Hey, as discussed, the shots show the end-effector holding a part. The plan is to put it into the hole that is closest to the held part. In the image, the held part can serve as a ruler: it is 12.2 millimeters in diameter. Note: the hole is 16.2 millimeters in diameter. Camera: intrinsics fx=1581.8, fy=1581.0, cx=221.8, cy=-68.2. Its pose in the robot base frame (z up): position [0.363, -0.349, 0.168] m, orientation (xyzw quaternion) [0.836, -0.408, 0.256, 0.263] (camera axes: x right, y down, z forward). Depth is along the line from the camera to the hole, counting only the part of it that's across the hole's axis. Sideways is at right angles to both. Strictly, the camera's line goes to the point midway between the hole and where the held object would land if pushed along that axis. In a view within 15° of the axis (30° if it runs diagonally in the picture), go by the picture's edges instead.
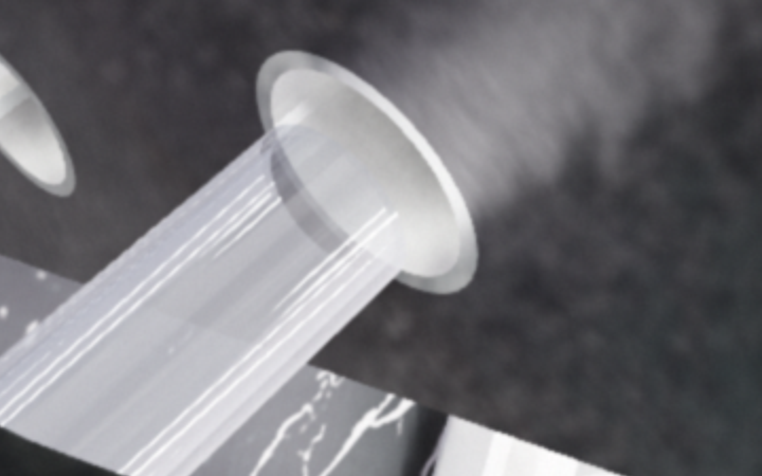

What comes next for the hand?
Tilt the part's tail end 6° farther from the camera, pivoting on its leading end. Shift the part 0.0021 m closer to the camera. Then push it straight in.

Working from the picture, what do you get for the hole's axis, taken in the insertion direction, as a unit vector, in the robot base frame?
[0.91, -0.41, 0.00]

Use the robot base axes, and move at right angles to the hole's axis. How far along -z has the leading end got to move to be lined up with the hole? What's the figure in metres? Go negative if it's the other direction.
-0.0014

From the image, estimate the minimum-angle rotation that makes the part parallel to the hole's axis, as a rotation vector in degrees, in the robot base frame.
[-2, -4, 4]

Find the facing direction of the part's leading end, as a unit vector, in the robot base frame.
[0.88, -0.47, -0.07]

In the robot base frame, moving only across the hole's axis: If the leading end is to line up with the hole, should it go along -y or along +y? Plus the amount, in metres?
0.0015 m +y

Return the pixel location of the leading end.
(331, 203)

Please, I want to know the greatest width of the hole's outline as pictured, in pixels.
256

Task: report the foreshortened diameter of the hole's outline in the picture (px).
111

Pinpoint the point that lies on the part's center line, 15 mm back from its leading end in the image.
(168, 349)

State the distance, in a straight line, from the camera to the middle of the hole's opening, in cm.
10.3 cm

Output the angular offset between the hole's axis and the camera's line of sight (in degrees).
64

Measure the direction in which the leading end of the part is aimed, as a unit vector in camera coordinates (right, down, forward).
[0.68, -0.49, 0.55]

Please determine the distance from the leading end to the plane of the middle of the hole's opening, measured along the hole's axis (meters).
0.0020

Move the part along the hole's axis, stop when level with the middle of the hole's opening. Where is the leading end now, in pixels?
(352, 184)
